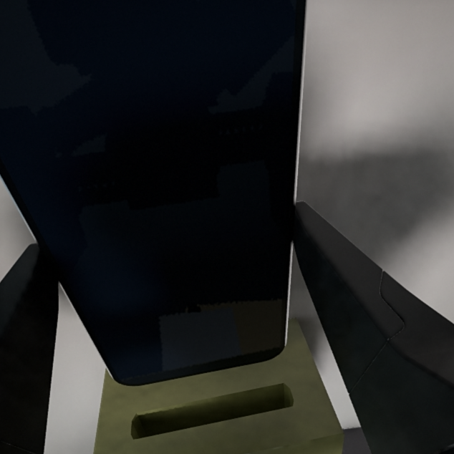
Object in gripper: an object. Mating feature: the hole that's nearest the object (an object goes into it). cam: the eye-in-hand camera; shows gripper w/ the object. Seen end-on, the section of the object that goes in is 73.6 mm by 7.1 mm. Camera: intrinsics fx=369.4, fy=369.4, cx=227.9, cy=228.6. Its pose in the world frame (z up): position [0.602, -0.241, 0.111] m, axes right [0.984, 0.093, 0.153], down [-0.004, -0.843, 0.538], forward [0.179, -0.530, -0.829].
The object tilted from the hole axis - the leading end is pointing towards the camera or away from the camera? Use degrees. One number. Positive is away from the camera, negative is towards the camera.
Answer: 7
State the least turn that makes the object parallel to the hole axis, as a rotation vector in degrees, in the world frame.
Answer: [-7, -1, 1]
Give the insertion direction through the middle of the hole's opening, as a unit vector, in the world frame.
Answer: [0.20, -0.98, 0.00]
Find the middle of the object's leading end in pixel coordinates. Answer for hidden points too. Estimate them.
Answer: [202, 368]
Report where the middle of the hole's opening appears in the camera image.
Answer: [212, 409]
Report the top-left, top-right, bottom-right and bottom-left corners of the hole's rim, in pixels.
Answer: [132, 413], [287, 382], [295, 405], [130, 440]
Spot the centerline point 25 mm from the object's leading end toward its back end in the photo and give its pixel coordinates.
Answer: [195, 335]
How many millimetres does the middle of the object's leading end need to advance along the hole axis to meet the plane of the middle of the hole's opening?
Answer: 33.8 mm
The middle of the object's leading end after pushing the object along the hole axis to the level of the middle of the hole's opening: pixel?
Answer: [212, 410]
